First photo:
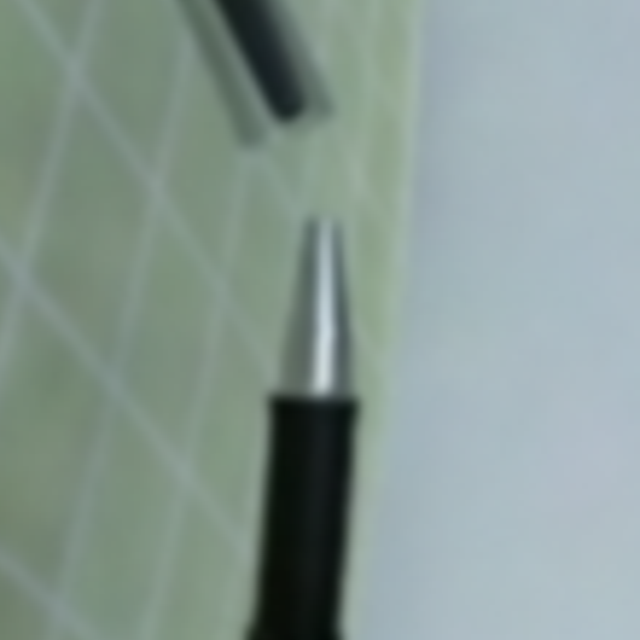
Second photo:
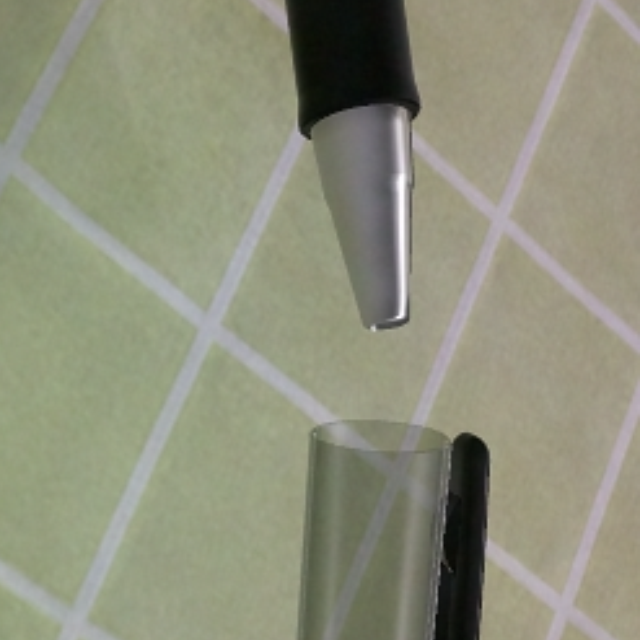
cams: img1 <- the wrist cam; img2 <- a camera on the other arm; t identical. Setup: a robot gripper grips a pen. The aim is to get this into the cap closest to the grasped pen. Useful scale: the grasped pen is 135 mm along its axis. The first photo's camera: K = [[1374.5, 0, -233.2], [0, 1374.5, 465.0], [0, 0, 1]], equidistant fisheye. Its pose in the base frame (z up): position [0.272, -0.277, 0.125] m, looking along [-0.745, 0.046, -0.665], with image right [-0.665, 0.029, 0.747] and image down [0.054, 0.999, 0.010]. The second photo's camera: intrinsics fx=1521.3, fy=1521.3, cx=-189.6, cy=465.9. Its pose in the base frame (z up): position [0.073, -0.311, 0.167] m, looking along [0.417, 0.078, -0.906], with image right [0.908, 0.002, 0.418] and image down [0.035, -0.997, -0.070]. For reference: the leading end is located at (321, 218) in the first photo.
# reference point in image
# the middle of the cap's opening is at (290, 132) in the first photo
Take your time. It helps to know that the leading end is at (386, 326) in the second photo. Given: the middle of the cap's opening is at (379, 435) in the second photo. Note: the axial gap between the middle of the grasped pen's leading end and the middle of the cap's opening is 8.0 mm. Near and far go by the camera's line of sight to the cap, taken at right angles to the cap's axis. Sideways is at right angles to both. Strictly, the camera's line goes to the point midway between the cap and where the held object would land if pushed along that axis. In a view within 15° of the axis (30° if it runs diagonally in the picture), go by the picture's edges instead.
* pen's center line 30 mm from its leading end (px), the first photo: (302, 558)
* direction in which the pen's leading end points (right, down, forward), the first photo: [0.02, -0.99, -0.14]
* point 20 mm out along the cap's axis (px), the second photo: (402, 156)
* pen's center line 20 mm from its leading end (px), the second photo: (352, 62)
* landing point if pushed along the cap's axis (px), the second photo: (377, 434)
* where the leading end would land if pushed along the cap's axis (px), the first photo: (285, 134)

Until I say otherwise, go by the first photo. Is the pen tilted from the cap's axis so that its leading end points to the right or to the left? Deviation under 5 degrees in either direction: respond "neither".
right

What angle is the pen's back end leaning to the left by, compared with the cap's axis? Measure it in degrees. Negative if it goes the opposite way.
24

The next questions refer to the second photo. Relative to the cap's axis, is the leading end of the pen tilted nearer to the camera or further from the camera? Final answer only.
nearer

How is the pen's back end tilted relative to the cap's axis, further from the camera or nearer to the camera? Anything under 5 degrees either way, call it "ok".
further
